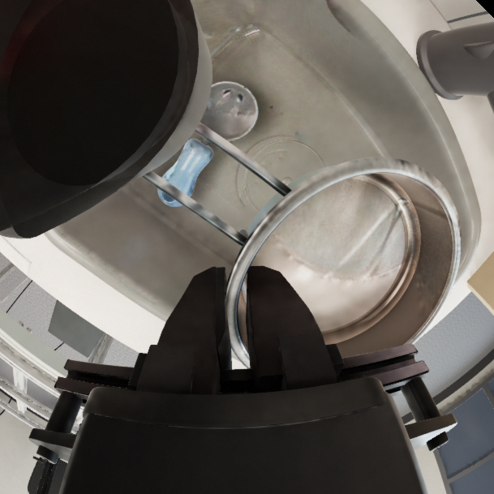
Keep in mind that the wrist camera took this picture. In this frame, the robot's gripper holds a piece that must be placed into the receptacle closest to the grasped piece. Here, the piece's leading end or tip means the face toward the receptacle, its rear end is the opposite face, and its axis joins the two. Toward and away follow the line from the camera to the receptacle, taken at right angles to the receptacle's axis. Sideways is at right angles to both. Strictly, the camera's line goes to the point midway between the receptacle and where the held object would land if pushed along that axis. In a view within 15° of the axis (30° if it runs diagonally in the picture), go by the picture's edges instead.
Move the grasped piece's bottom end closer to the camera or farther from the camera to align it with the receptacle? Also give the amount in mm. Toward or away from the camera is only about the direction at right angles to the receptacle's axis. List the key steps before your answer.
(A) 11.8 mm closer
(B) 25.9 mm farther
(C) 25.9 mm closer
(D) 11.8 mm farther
Leading end at [336, 266], receptacle at [302, 216]
Gap along the axis ≈ 7.8 mm
Pushed straight in, it lands at [330, 257]
Its miss has a component of 49.9 px farther from the camera
Scale that way ≈ 1.93 px/mm
Offset = 49.9 / 1.93 = 25.9 mm
Answer: C
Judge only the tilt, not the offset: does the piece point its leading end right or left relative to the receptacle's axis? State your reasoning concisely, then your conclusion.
Leading end at [336, 266]
20 mm back along its center line: [356, 292]
If it were straight, that would be at [353, 294]
The difference has a component of 3.8 px right
At about 2.6 px/mm, that's 3.8 / 2.6 = 1.5 mm
Its rear end leans asin(1.5 / 20) = 4° that way, so its leading end points left
Answer: left
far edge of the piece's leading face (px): [365, 317]
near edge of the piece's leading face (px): [283, 189]
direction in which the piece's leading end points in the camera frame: [-0.05, -0.46, 0.89]
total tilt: 4°
